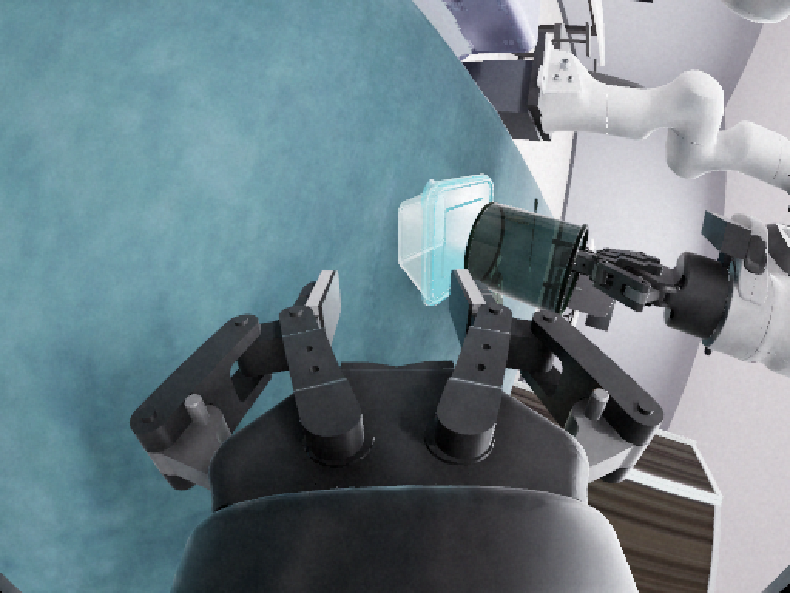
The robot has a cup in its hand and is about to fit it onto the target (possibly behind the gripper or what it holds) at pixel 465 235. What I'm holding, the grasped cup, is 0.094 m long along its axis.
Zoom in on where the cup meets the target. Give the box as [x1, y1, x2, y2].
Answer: [410, 130, 630, 350]
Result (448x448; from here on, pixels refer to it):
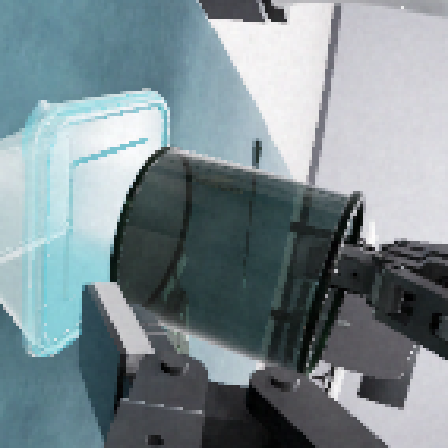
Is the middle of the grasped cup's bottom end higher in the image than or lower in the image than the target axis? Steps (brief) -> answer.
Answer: Leading end at (150, 230), target at (112, 213)
Gap along the axis ≈ 21.8 mm
Pushed straight on, it lands at (110, 222)
Its miss has a component of 8.8 px down in the image
Scale that way ≈ 2.0 px/mm
Offset = 8.8 / 2.0 = 4.4 mm
Answer: Lower
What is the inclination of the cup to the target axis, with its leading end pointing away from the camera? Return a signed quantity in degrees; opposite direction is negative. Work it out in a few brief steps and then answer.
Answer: If it were straight, the cup would be seen about 70° from end-on
It's seen about 69° from end-on
Its rear end leans 70 - 69 = 1° towards the camera, so its leading end points away from the camera
Answer: 1
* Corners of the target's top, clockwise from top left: (71, 163), (152, 137), (143, 252), (65, 304)
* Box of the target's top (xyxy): [65, 137, 152, 304]
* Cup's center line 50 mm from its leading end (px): (247, 260)
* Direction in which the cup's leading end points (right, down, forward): [-0.78, -0.33, 0.53]
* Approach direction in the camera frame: [-0.80, -0.26, 0.54]
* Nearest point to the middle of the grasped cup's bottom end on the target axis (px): (153, 222)
